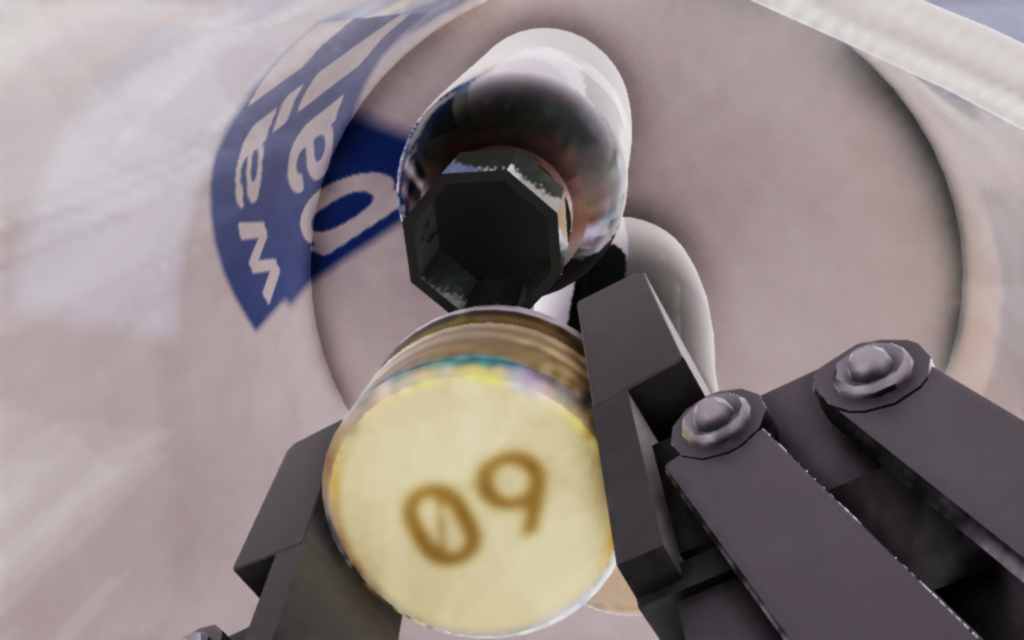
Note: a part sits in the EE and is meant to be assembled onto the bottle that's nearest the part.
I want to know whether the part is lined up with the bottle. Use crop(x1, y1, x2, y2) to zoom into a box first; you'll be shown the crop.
crop(170, 40, 770, 640)
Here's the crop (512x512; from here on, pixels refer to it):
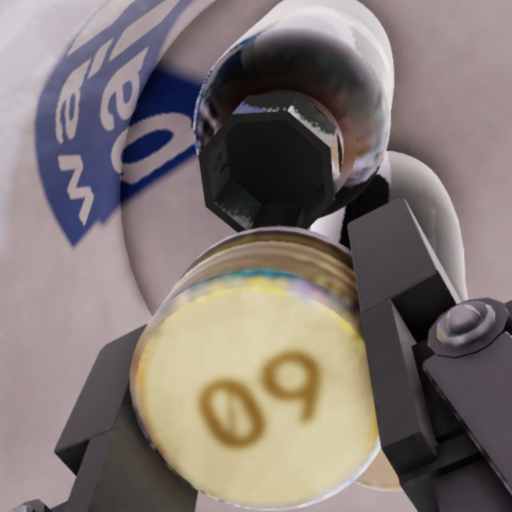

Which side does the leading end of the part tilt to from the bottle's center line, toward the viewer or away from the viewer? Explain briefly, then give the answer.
Leading end at (279, 330)
10 mm back along its center line: (269, 367)
If it were straight, that would be at (266, 376)
The difference has a component of 8.9 px toward the viewer
At about 7.57 px/mm, that's 8.9 / 7.57 = 1.2 mm
Its back end leans asin(1.2 / 10) = 7° that way, so its leading end points away from the viewer
Answer: away

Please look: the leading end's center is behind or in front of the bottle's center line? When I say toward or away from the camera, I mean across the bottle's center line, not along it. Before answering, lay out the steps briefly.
Leading end at (279, 330), bottle at (266, 178)
Gap along the axis ≈ 31.5 mm
Pushed straight on, it lands at (306, 233)
Its miss has a component of 37.4 px away from the viewer
Scale that way ≈ 5.76 px/mm
Offset = 37.4 / 5.76 = 6.5 mm
Answer: behind
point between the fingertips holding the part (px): (276, 327)
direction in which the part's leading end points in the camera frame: [0.09, -0.28, 0.95]
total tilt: 7 degrees
